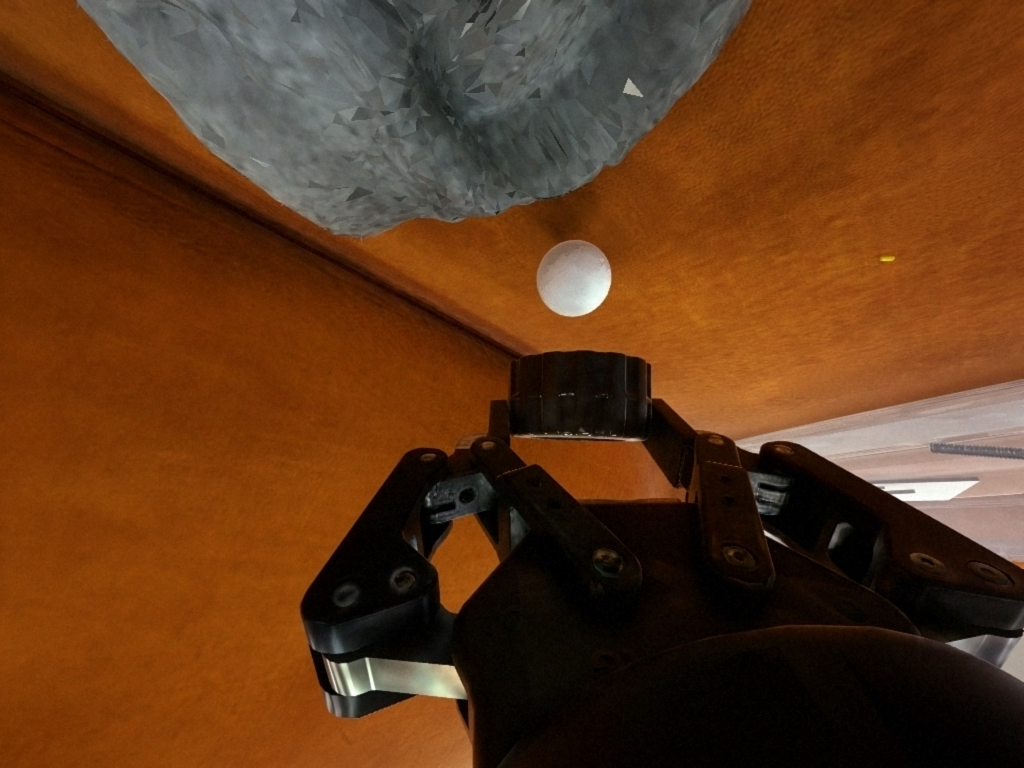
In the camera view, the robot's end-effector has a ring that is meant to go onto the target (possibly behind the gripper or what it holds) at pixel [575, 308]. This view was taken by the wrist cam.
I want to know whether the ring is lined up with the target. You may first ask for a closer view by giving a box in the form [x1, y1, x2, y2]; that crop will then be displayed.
[450, 240, 660, 450]
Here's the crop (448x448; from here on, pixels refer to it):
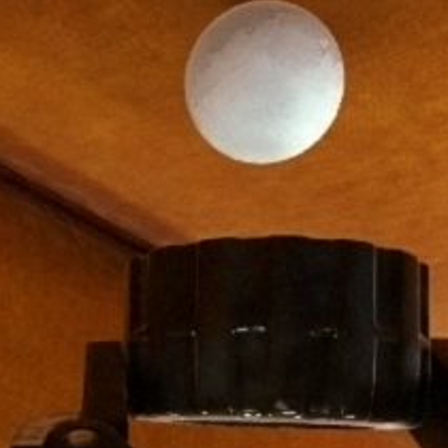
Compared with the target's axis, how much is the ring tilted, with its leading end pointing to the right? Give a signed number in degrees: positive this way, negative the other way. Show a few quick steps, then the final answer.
Leading end at (271, 271)
30 mm back along its center line: (270, 416)
If it were straight, that would be at (279, 409)
The difference has a component of 9.7 px to the left
At about 5.16 px/mm, that's 9.7 / 5.16 = 1.9 mm
Its rear end leans asin(1.9 / 30) = 4° that way, so its leading end points to the right
=> 4
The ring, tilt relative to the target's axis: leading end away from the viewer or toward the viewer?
toward
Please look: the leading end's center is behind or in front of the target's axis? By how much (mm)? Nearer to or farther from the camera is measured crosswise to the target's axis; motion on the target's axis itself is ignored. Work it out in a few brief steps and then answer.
Leading end at (271, 271), target at (266, 146)
Gap along the axis ≈ 33.6 mm
Pushed straight on, it lands at (263, 139)
Its miss has a component of 7.2 px toward the viewer
Scale that way ≈ 2.67 px/mm
Offset = 7.2 / 2.67 = 2.7 mm
=> in front, 2.7 mm
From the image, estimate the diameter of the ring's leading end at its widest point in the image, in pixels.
305 px
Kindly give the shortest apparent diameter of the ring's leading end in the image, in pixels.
67 px
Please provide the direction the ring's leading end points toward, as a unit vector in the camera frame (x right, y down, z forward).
[0.04, -0.98, 0.17]
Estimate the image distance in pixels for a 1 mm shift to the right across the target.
4.4
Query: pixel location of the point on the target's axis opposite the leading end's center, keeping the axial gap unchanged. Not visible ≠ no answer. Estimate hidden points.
(274, 277)
